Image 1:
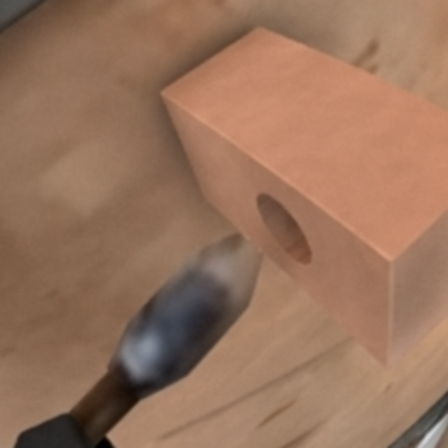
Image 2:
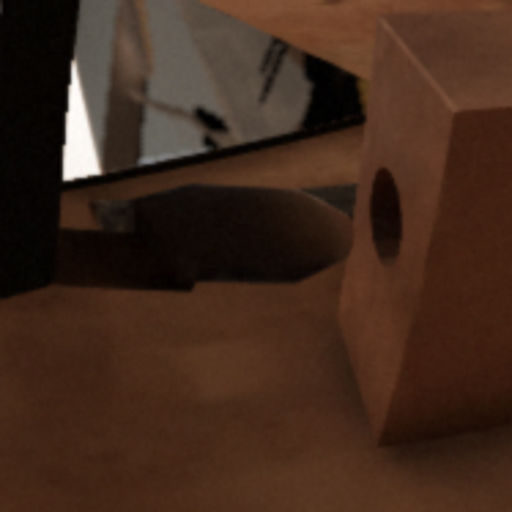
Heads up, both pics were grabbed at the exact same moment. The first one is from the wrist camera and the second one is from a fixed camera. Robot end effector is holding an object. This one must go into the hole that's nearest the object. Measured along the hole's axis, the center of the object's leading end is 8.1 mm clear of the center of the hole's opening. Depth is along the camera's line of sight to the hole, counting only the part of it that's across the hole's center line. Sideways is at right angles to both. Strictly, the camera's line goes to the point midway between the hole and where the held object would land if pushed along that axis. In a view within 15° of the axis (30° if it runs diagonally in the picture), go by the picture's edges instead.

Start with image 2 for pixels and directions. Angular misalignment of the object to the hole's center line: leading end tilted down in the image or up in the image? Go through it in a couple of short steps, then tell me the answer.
Leading end at (343,236)
30 mm back along its center line: (191,234)
If it were straight, that would be at (185,244)
The difference has a component of 10.3 px up in the image
At about 5.44 px/mm, that's 10.3 / 5.44 = 1.9 mm
Its back end leans asin(1.9 / 30) = 4° that way, so its leading end points down in the image
=> down
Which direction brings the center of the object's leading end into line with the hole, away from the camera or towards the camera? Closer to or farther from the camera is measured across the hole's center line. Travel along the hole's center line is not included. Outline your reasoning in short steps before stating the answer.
Image 2: leading end at (343,236), hole at (385,217)
Image 1: leading end at (248,245), hole at (283,229)
Let g be the gap along the axis, d the offset away from image 2's camera, and s the offset downward in image 2
s ≈ 3.0 mm
In image 2 it looks 8.1 mm out along the axis: 0.95 g + 0.3 d = 8.1
In image 1 it looks -1.9 mm across the axis (down is positive): -0.96 d - 0.27 s = -1.9
Solving: g = 8.2 mm, d = 1.1 mm
=> towards
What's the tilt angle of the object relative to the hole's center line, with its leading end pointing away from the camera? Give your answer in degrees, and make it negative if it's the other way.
13
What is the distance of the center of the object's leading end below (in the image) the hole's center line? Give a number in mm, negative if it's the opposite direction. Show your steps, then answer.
Leading end at (343,236), hole at (385,217)
Gap along the axis ≈ 8.1 mm
Pushed straight in, it lands at (384,233)
Its miss has a component of 15.5 px down in the image
Scale that way ≈ 5.15 px/mm
Offset = 15.5 / 5.15 = 3.0 mm
=> 3.0
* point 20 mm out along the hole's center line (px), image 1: (213,282)
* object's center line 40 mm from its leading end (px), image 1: (128,380)
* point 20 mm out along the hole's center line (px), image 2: (282,224)
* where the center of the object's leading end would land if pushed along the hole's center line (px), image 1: (275,224)
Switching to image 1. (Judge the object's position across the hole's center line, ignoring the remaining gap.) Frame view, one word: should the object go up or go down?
down
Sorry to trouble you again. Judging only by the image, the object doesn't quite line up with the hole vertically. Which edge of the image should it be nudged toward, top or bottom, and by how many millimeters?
Bottom, 1.9 mm
